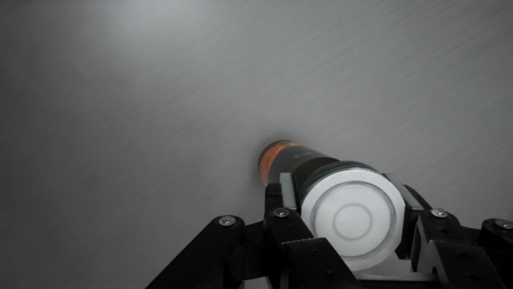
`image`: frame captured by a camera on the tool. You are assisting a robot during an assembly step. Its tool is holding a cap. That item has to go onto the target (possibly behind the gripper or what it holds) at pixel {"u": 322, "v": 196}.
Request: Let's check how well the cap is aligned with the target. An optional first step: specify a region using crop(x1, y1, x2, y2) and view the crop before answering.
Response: crop(250, 70, 440, 260)
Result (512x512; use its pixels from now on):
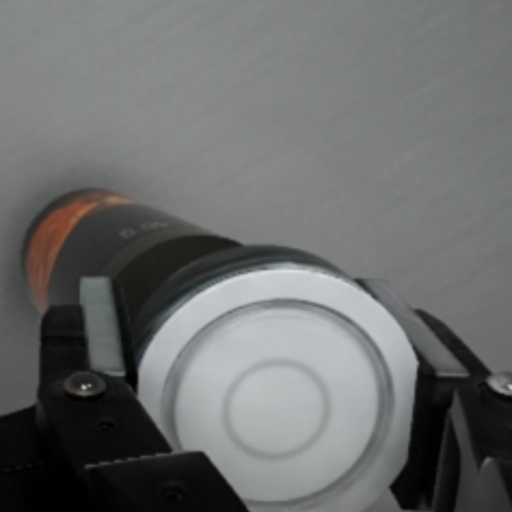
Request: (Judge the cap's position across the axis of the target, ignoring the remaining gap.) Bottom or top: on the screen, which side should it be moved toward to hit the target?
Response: bottom
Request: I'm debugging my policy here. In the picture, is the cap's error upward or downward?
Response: Upward
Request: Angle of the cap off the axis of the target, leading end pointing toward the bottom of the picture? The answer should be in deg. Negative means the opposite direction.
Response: -6
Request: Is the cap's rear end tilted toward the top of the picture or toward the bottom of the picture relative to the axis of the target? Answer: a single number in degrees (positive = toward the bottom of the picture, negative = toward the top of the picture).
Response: 6
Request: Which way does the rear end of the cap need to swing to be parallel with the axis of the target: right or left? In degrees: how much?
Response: 9° right
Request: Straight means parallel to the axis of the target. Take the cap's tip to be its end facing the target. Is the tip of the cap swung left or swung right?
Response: It's swung right.
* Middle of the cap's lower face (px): [254, 374]
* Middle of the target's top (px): [195, 339]
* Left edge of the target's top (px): [90, 344]
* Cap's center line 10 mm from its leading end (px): [271, 401]
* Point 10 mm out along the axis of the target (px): [214, 354]
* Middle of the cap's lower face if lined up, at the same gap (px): [276, 403]
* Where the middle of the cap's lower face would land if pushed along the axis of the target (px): [177, 316]
